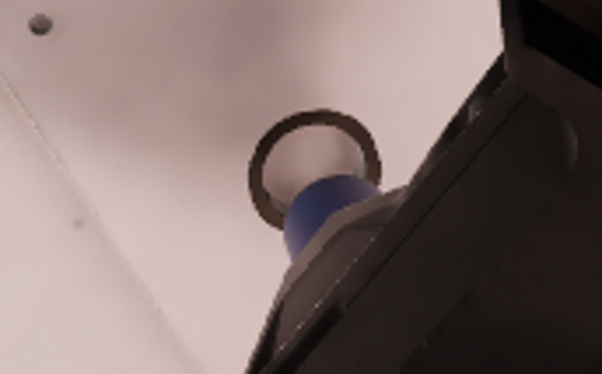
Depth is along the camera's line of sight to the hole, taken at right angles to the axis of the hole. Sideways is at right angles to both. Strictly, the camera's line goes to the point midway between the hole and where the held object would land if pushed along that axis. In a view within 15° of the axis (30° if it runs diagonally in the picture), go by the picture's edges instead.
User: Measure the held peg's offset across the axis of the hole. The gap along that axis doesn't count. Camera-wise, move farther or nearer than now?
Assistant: Farther
